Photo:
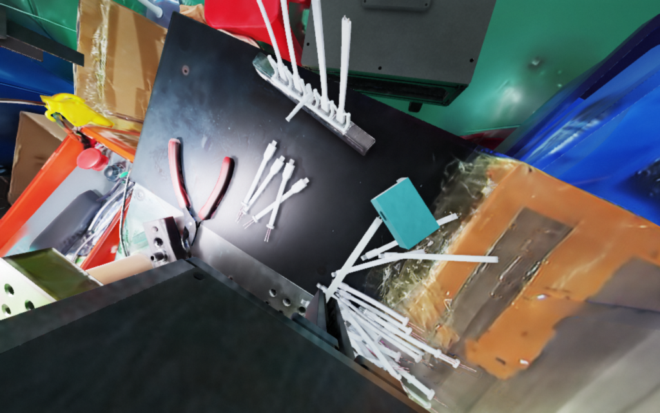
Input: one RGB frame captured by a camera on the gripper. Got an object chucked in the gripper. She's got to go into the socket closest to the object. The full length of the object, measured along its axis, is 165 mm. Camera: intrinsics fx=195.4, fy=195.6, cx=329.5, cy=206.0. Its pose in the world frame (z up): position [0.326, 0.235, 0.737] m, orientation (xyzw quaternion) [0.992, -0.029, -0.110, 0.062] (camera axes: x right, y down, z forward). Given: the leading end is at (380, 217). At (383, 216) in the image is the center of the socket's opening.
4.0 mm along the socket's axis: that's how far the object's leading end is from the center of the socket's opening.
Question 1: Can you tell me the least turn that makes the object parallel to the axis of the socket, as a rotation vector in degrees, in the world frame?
[-9, -2, -22]

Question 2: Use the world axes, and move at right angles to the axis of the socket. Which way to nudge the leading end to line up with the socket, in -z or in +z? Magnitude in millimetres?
Hard to tell from this view: probably between 9.0 mm -z and 3.0 mm +z. I'd look again from closer, or from another side.
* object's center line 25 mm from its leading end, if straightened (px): (359, 231)
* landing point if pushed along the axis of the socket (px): (384, 214)

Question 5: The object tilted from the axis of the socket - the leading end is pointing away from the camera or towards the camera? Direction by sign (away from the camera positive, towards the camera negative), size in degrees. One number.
-7

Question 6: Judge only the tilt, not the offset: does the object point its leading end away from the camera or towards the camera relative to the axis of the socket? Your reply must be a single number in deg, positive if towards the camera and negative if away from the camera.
7

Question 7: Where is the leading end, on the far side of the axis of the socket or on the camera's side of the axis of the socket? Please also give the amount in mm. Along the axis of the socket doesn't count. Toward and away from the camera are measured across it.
Unclear from this view: probably between 13.0 mm to the camera's side and 0.0 mm. I'd look again from closer, or from another side.

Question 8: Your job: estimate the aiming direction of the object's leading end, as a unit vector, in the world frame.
[0.56, 0.77, -0.30]

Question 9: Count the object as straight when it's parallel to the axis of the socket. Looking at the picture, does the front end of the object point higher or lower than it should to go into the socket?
higher
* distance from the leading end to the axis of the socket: 4.6 mm
